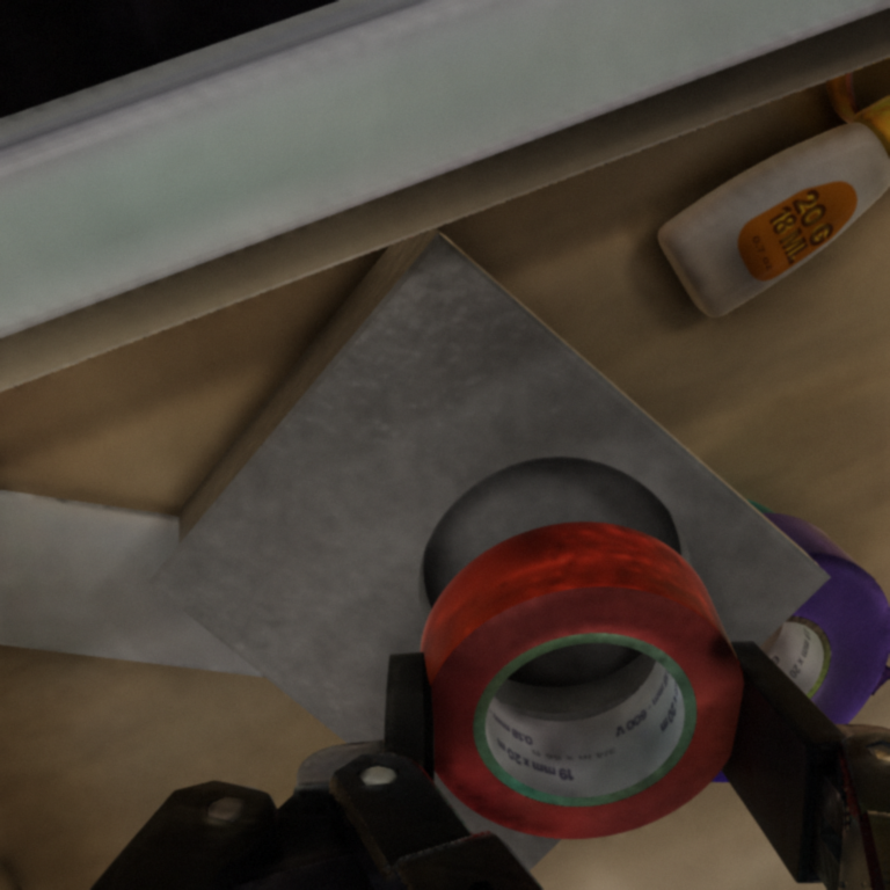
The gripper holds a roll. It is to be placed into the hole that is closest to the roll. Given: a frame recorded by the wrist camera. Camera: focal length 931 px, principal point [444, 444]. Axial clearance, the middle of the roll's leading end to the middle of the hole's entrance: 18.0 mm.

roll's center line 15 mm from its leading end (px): [582, 704]
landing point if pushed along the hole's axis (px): [561, 611]
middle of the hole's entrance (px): [554, 588]
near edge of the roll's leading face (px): [549, 520]
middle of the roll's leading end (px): [567, 649]
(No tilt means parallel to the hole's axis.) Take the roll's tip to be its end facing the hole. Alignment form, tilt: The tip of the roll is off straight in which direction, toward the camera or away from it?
The tip is off straight by 13° toward the camera.
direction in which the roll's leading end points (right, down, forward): [-0.04, -0.40, 0.91]
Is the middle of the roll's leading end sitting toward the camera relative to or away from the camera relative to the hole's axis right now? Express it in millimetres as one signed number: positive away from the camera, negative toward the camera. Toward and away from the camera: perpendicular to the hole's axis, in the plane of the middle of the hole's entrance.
4.9
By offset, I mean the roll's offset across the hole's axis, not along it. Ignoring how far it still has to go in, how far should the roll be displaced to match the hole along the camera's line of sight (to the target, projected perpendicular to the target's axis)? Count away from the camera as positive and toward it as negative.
-4.9 mm
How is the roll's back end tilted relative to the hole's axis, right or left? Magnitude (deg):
right, 4°
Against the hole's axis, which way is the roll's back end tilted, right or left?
right
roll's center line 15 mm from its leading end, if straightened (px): [574, 687]
